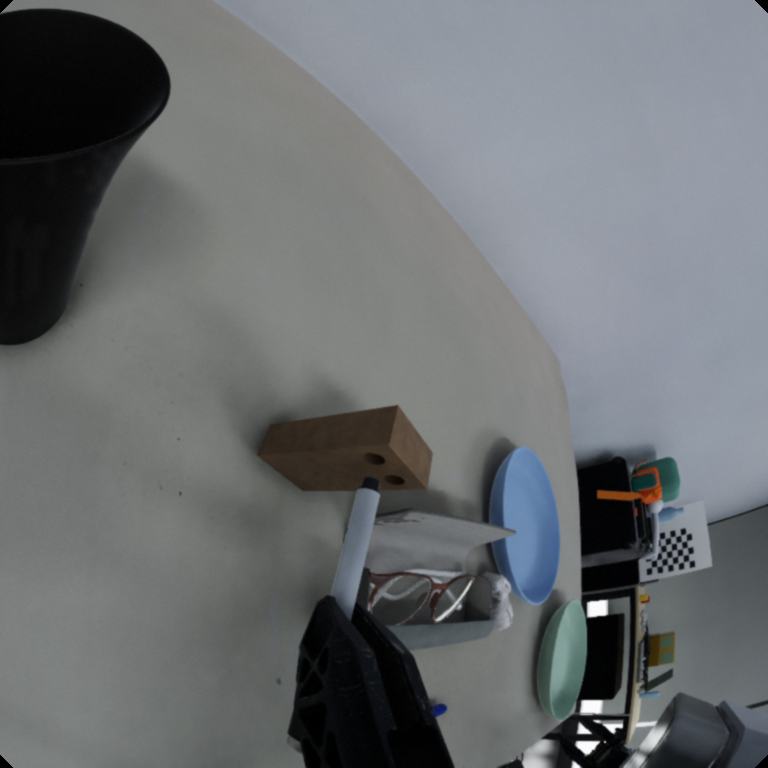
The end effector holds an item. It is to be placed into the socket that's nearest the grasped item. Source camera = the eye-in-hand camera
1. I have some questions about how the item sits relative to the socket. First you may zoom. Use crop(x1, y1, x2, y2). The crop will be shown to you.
crop(270, 410, 450, 590)
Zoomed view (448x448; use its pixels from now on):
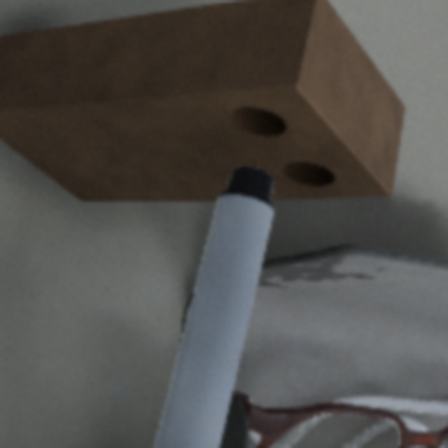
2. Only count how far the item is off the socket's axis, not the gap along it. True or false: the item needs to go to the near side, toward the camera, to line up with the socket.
False
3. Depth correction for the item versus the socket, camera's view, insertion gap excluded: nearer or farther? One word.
farther
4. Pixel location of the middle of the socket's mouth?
x=258, y=122
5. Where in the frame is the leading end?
x=253, y=174
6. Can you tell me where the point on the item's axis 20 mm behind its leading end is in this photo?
x=225, y=288
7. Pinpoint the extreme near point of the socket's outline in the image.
x=261, y=108
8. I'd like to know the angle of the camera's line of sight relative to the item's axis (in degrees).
67
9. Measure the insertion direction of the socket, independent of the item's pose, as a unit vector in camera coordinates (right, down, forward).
[0.20, -0.75, 0.63]
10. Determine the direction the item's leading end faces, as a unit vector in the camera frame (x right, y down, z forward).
[0.20, -0.77, 0.61]
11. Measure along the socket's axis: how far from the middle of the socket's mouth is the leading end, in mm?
13.0 mm
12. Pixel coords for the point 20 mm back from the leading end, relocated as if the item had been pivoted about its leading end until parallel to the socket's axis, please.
x=225, y=287
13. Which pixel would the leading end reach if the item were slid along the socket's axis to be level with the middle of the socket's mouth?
x=269, y=106
